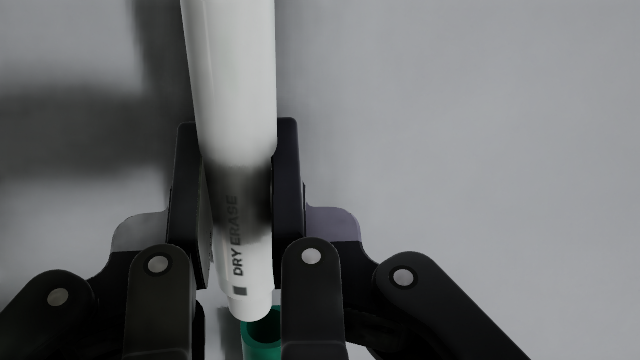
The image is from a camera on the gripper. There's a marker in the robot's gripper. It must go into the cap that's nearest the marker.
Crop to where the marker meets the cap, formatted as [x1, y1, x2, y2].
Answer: [130, 120, 370, 360]
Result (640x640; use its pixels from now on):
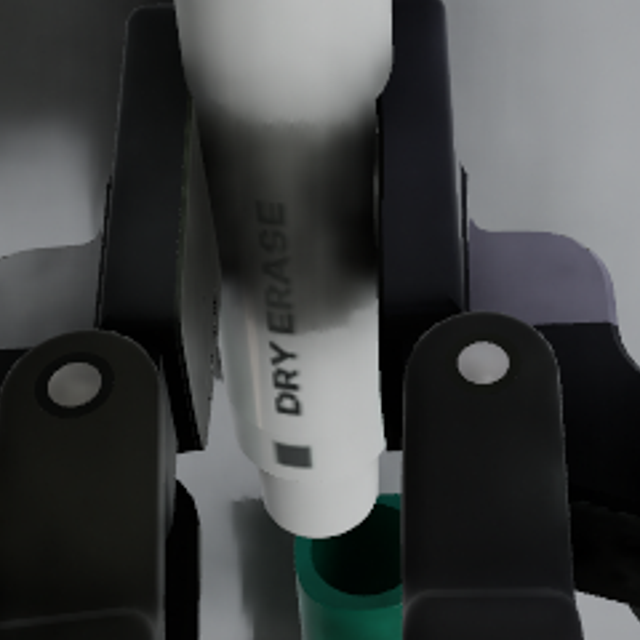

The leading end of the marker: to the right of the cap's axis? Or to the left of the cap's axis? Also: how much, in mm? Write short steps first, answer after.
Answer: Leading end at (320, 493), cap at (366, 548)
Gap along the axis ≈ 23.4 mm
Pushed straight in, it lands at (329, 606)
Its miss has a component of 40.2 px to the left
Scale that way ≈ 7.97 px/mm
Offset = 40.2 / 7.97 = 5.0 mm
Answer: Left, 5.0 mm

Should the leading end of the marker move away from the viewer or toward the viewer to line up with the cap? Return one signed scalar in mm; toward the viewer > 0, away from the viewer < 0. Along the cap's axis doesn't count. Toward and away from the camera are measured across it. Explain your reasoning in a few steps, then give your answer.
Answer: Leading end at (320, 493), cap at (366, 548)
Gap along the axis ≈ 23.4 mm
Pushed straight in, it lands at (329, 606)
Its miss has a component of 55.1 px toward the viewer
Scale that way ≈ 6.78 px/mm
Offset = 55.1 / 6.78 = 8.1 mm
Answer: -8.1

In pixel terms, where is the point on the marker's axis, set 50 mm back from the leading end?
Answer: (296, 177)

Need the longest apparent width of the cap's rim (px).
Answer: 112 px

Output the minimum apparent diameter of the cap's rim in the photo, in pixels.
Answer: 93 px

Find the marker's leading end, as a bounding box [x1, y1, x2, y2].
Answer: [262, 447, 378, 542]

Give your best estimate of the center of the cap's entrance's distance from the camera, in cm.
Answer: 22.6 cm

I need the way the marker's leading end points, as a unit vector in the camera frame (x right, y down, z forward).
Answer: [-0.03, 0.73, 0.68]

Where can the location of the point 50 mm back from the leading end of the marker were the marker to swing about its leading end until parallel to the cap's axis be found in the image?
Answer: (297, 178)

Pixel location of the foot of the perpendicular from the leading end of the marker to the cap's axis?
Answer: (360, 434)

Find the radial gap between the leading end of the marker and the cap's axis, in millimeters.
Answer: 9.6 mm
